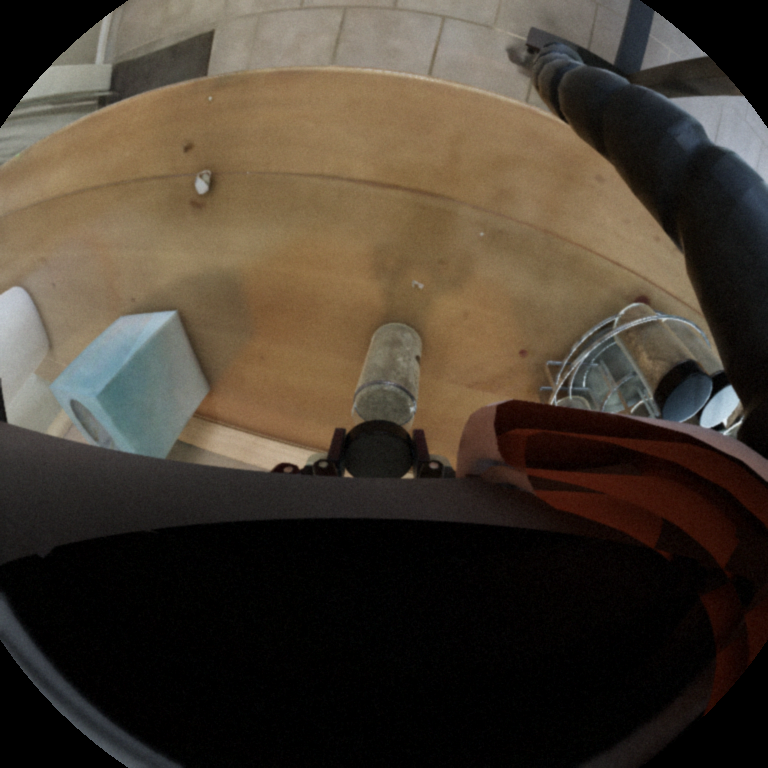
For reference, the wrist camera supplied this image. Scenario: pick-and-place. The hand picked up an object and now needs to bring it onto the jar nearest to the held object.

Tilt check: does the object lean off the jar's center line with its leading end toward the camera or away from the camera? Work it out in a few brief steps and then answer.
Leading end at (378, 447)
10 mm back along its center line: (378, 457)
If it were straight, that would be at (375, 459)
The difference has a component of 2.0 px toward the camera
At about 0.92 px/mm, that's 2.0 / 0.92 = 2.2 mm
Its rear end leans asin(2.2 / 10) = 13° that way, so its leading end points away from the camera
Answer: Away
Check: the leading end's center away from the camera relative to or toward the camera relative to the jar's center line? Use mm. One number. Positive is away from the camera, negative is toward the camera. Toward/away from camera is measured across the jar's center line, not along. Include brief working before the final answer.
Leading end at (378, 447), jar at (382, 418)
Gap along the axis ≈ 13.9 mm
Pushed straight on, it lands at (381, 431)
Its miss has a component of 12.8 px away from the camera
Scale that way ≈ 1.0 px/mm
Offset = 12.8 / 1.0 = 12.8 mm
Answer: 12.8
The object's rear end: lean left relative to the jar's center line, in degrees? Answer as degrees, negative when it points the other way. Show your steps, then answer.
Leading end at (378, 447)
10 mm back along its center line: (378, 457)
If it were straight, that would be at (375, 459)
The difference has a component of 2.1 px right
At about 1.61 px/mm, that's 2.1 / 1.61 = 1.3 mm
Its rear end leans asin(1.3 / 10) = 7° that way, so its leading end points left
Answer: -7
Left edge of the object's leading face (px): (343, 443)
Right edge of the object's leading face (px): (411, 450)
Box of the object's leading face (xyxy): [343, 419, 412, 471]
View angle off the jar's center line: 47°
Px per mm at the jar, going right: 1.6
